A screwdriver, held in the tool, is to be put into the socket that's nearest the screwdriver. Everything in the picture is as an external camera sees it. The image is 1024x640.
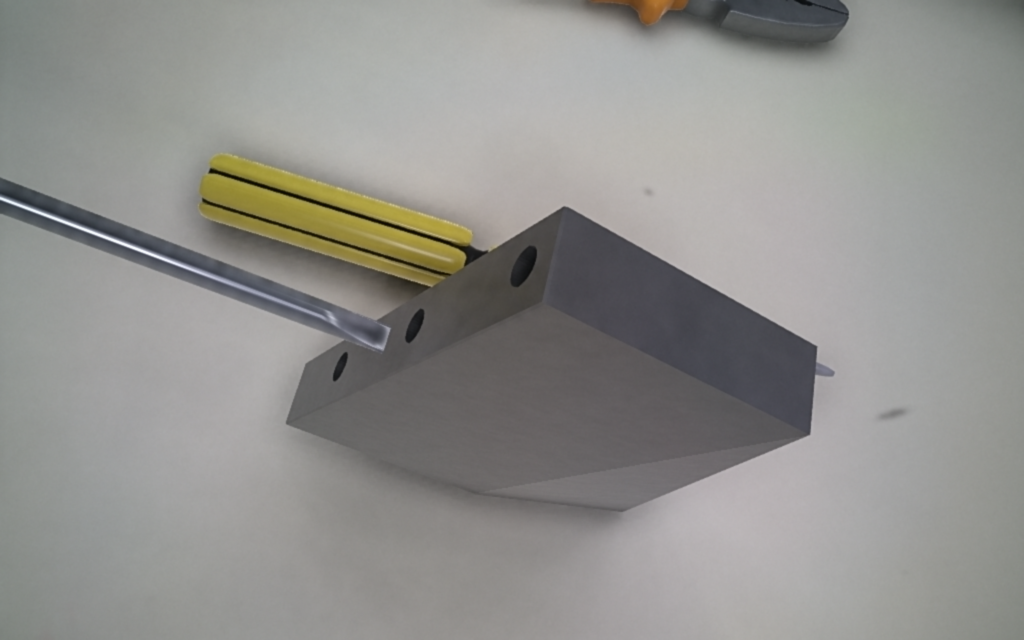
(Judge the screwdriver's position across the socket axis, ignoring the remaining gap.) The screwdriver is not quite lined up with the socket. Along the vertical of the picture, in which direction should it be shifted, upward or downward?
Upward
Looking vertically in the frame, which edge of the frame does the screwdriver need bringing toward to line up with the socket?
The top edge
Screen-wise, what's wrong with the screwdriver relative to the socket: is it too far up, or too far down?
It's too far down on the screen.
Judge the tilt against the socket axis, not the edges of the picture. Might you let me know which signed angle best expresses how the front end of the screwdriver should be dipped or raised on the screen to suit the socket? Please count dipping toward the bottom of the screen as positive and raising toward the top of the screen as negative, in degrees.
+3.0°
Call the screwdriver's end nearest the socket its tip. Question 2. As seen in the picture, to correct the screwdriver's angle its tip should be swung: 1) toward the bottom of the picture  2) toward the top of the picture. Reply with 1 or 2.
1
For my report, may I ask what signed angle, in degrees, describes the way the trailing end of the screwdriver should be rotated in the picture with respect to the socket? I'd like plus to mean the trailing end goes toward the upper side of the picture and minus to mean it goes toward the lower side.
+3.0°
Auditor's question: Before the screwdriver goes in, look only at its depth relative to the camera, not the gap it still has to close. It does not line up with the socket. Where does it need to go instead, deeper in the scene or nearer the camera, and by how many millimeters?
Deeper in the scene, 4 mm
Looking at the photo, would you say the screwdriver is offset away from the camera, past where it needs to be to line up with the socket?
No
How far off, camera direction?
4 mm too close to the camera.
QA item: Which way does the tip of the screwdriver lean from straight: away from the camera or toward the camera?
The tip leans 6.1° toward the camera.
